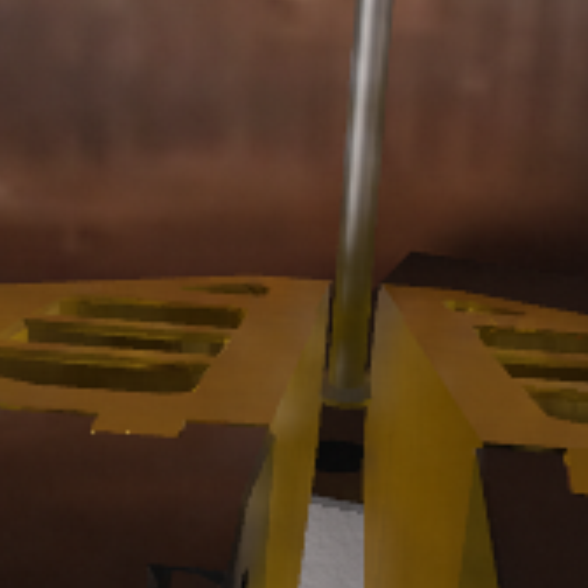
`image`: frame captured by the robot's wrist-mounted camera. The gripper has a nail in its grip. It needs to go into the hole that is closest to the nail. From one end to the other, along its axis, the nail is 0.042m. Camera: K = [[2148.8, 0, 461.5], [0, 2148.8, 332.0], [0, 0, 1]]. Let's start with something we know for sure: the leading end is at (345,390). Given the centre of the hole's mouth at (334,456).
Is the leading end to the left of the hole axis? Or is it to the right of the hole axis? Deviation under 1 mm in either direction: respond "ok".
ok

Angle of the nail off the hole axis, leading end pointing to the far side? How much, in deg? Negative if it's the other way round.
6

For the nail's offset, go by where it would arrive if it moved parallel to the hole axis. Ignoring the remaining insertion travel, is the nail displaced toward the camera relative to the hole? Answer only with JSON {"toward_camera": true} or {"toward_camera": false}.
{"toward_camera": true}

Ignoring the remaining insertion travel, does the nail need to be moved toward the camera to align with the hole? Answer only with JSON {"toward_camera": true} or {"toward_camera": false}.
{"toward_camera": false}
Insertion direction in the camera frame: [-0.08, 0.94, 0.34]
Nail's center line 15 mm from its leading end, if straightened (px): (359,188)
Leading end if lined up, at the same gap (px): (341,362)
